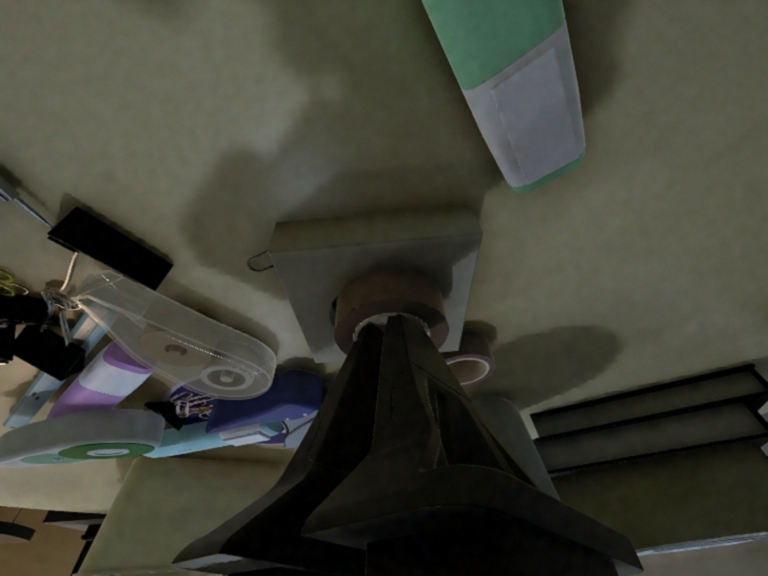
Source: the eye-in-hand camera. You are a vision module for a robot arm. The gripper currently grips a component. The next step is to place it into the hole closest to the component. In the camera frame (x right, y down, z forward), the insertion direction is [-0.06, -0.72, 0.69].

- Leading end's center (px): (389, 306)
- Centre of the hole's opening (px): (381, 315)
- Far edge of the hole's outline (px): (384, 344)
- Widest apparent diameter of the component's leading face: 105 px
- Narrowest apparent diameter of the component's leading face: 69 px
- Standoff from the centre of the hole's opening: 1.3 mm
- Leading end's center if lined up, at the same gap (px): (381, 318)
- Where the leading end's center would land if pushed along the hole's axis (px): (389, 303)
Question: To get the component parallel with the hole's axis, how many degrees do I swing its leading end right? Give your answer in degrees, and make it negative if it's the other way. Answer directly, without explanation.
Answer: -1
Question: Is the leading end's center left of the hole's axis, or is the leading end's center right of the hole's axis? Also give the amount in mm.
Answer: 3.7 mm right
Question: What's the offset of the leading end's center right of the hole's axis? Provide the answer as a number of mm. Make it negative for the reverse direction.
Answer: 3.7
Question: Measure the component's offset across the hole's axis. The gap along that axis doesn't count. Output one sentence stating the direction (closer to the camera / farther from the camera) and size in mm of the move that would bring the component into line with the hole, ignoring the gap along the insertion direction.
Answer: Move it 7.2 mm farther from the camera.
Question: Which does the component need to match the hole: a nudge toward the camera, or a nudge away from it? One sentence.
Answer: It needs a nudge away from the camera.
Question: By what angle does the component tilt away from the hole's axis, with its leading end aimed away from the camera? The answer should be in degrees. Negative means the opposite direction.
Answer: 0
